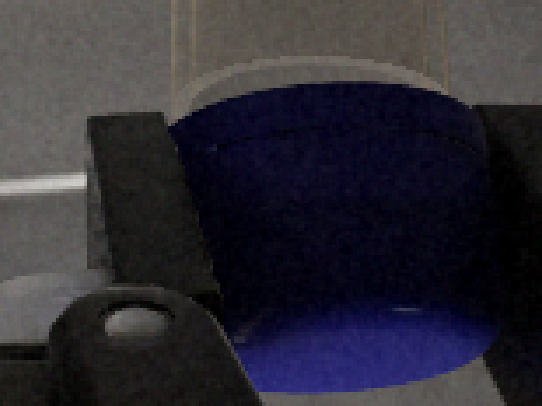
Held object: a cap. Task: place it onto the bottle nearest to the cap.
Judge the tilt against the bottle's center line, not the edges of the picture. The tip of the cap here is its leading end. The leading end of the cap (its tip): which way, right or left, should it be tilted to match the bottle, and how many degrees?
Right, 4°
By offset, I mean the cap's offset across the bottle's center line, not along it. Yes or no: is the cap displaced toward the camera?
No
